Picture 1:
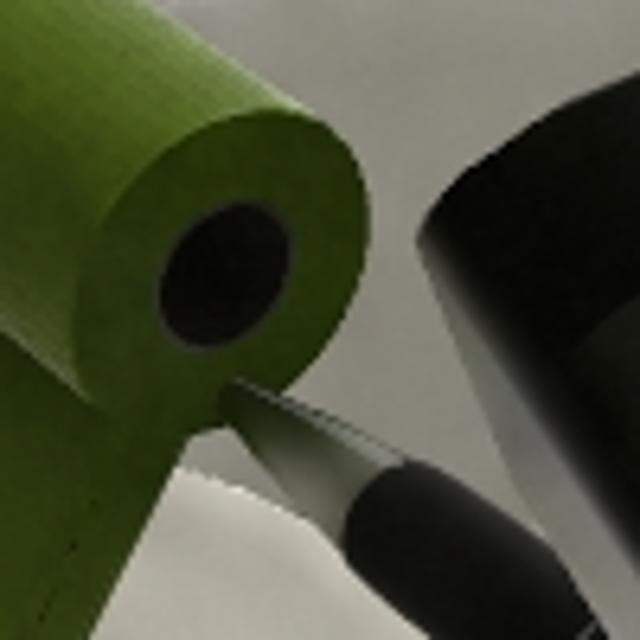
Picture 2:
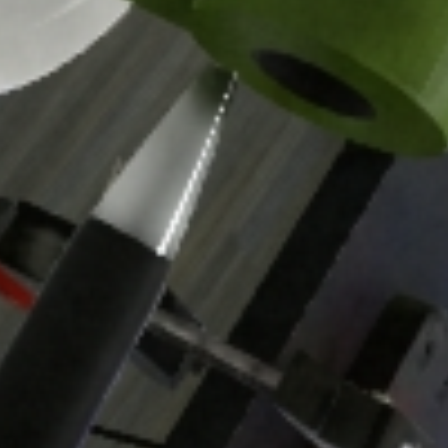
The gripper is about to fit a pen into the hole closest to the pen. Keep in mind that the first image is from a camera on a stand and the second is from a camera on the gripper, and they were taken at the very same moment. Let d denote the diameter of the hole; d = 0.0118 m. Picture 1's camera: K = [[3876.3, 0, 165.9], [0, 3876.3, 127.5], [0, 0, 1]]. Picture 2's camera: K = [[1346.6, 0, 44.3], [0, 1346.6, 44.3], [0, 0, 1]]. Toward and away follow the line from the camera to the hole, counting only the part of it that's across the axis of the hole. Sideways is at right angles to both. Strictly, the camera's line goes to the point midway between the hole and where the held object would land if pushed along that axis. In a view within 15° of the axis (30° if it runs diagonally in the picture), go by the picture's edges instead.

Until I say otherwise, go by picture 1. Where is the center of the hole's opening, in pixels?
(225, 275)
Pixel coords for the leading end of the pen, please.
(232, 395)
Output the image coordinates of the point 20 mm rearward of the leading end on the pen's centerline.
(398, 522)
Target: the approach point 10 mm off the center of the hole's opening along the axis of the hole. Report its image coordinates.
(301, 333)
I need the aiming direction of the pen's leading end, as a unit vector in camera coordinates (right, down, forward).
[-0.60, -0.42, 0.69]
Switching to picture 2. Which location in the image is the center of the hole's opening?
(312, 84)
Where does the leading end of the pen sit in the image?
(223, 71)
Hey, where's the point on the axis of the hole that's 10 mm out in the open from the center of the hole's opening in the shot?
(263, 175)
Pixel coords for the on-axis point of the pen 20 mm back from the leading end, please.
(125, 247)
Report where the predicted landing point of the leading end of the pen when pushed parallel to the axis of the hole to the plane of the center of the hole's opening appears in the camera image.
(231, 57)
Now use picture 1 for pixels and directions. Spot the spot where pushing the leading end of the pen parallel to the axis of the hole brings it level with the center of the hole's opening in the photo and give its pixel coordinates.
(219, 385)
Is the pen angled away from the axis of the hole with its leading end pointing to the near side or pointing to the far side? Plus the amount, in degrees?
4 degrees to the near side
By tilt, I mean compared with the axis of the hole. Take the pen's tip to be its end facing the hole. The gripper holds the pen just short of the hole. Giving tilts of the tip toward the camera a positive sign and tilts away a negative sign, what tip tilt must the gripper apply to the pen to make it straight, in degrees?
-4°
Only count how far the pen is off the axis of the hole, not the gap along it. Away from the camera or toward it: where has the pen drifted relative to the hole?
Away from it
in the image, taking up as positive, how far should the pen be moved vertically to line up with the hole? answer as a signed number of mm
+6.9 mm
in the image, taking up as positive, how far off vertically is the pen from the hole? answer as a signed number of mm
-6.9 mm
